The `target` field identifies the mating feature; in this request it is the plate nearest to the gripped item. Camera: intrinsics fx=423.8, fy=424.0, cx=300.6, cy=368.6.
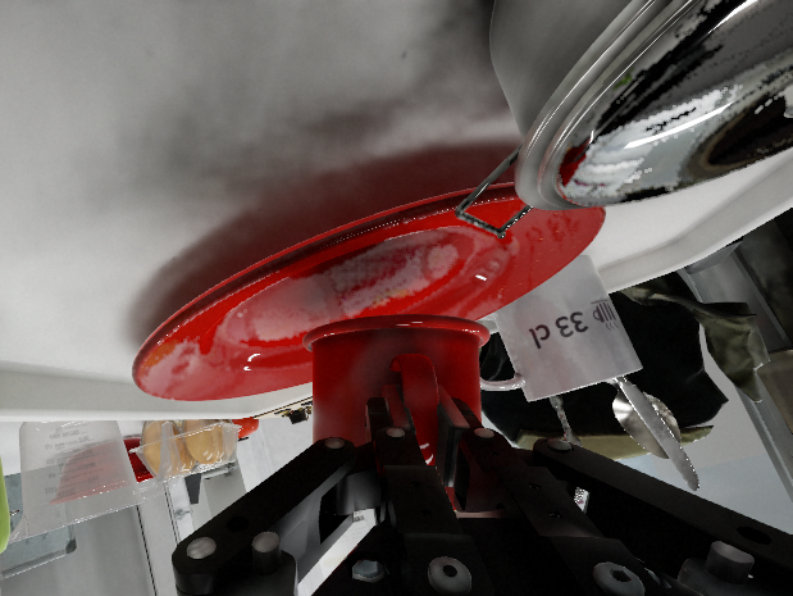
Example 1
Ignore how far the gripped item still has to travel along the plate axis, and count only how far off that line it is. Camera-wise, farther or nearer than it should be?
Nearer
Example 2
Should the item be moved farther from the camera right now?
Yes
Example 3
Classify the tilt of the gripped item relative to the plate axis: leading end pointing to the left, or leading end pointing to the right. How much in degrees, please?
18° right
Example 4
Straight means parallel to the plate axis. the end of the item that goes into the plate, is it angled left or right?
right
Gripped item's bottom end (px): (392, 334)
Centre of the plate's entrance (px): (363, 330)
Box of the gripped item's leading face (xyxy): [304, 312, 488, 349]
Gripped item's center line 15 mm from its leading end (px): (392, 363)
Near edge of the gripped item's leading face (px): (388, 312)
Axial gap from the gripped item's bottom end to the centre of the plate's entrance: 15.0 mm
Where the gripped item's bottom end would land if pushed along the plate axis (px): (382, 308)
